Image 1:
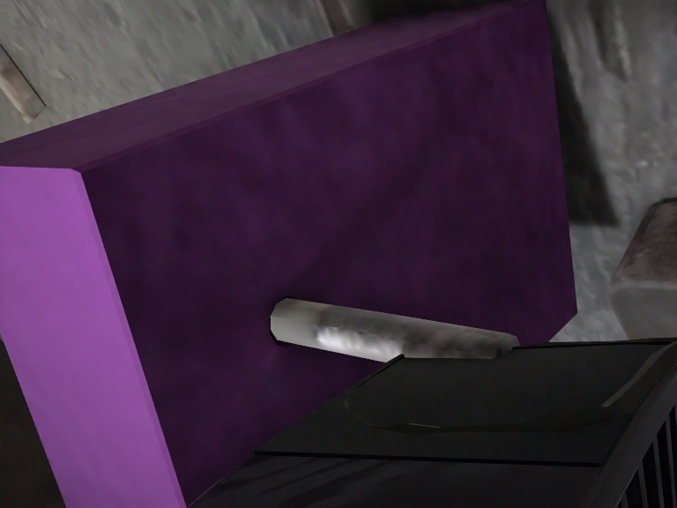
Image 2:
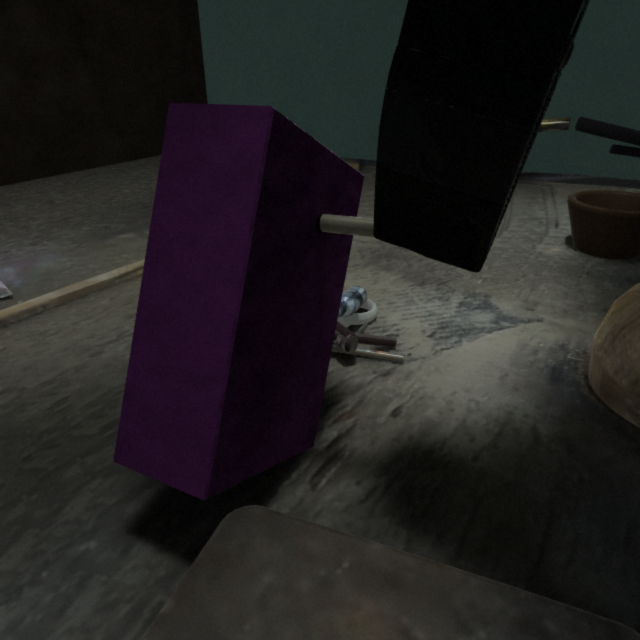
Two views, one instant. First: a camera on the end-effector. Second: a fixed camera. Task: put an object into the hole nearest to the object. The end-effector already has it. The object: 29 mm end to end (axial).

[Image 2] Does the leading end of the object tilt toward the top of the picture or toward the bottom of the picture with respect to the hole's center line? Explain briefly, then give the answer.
Leading end at (323, 222)
10 mm back along its center line: (358, 225)
If it were straight, that would be at (357, 227)
The difference has a component of 1.9 px toward the top of the picture
At about 3.87 px/mm, that's 1.9 / 3.87 = 0.5 mm
Its tail end leans asin(0.5 / 10) = 3° that way, so its leading end points toward the bottom of the picture
Final answer: Down

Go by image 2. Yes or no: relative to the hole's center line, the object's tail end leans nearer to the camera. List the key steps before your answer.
If it were straight, the object would be seen about 64° from end-on
It's seen about 67° from end-on
Its tail end leans 67 - 64 = 3° further from the camera, so its leading end points nearer to the camera
Final answer: No

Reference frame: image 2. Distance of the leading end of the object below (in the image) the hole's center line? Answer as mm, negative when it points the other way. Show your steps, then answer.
Leading end at (323, 222), hole at (320, 224)
Gap along the axis ≈ 0.4 mm
Pushed straight in, it lands at (322, 222)
Its miss has a component of 1.6 px toward the top of the picture
Scale that way ≈ 3.76 px/mm
Offset = 1.6 / 3.76 = 0.4 mm
Final answer: -0.4

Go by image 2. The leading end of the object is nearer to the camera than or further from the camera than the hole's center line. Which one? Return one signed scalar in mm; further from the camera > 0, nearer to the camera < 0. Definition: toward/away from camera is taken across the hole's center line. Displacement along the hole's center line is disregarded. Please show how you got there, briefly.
Image 2: leading end at (323, 222), hole at (320, 224)
Image 1: leading end at (286, 320), hole at (287, 321)
Let g be the gap along the axis, d the offset away from image 2's camera, and s the offset downward in image 2
s ≈ -0.4 mm
In image 2 it looks 0.6 mm out along the axis: 0.9 g + 0.44 d = 0.6
In image 1 it looks -0.2 mm out along the axis: 0.72 g - 0.45 d + 0.53 s = -0.2
Solving: g = 0.4 mm, d = 0.6 mm
Final answer: 0.6
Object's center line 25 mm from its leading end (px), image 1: (470, 355)
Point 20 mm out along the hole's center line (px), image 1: (434, 351)
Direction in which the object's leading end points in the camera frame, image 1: [-0.70, -0.07, 0.71]
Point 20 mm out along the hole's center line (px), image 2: (391, 233)
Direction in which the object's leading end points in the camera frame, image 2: [-0.91, -0.14, 0.38]
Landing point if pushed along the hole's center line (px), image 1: (283, 319)
